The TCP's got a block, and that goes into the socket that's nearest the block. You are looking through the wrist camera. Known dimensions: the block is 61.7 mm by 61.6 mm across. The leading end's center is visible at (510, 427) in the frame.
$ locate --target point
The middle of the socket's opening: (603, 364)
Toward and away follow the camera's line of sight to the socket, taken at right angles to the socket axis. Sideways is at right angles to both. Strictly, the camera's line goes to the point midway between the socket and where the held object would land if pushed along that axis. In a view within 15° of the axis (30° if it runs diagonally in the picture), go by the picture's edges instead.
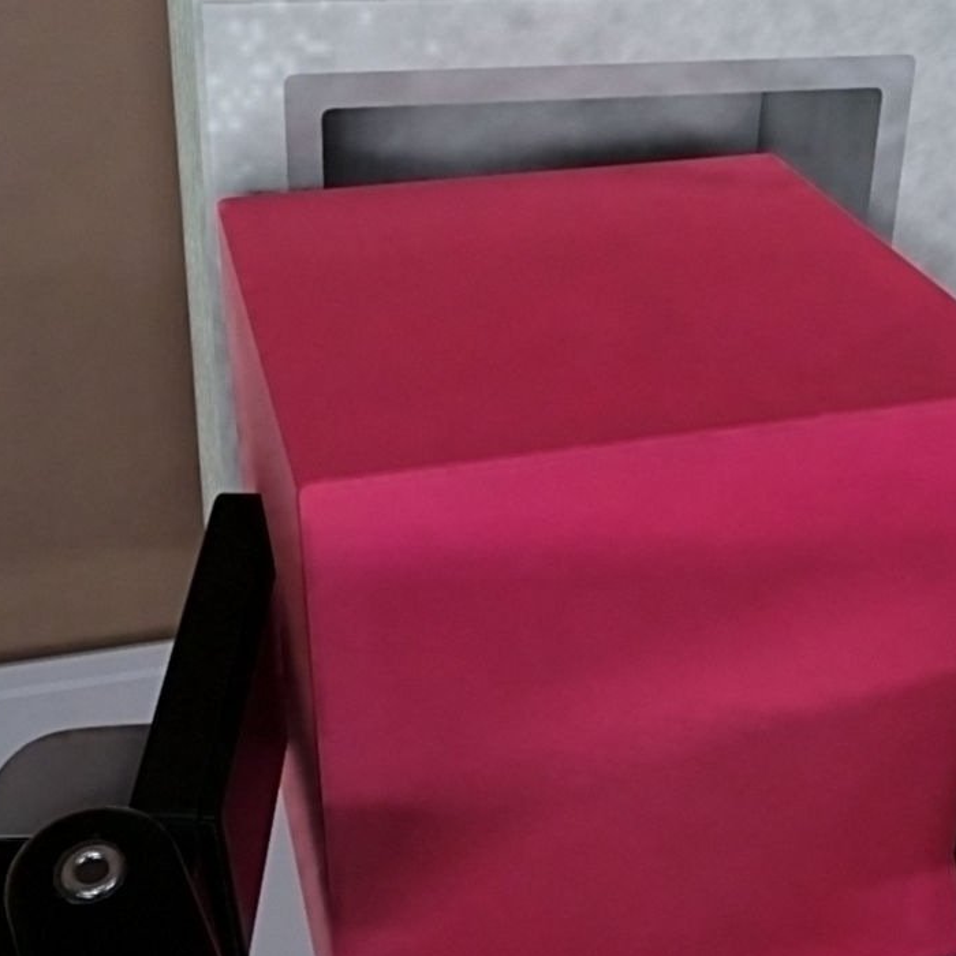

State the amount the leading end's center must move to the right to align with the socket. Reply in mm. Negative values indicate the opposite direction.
13.1
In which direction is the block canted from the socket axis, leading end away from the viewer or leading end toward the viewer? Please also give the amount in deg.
away, 0.3°
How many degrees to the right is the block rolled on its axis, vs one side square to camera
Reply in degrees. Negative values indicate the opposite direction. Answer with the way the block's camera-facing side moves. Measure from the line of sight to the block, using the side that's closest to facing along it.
24.8
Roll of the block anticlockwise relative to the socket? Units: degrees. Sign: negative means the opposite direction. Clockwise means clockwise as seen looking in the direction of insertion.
1.7
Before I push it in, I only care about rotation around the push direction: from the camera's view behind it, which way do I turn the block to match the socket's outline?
Clockwise
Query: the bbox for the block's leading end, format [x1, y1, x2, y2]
[214, 150, 774, 690]
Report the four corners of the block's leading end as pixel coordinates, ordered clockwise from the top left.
(214, 195), (774, 150), (744, 610), (260, 690)
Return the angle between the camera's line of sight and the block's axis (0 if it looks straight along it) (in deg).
30.6°
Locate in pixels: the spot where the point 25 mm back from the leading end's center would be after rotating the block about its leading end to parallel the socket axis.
(571, 537)
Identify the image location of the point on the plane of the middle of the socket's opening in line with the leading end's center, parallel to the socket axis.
(503, 413)
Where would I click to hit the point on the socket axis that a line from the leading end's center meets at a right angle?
(612, 377)
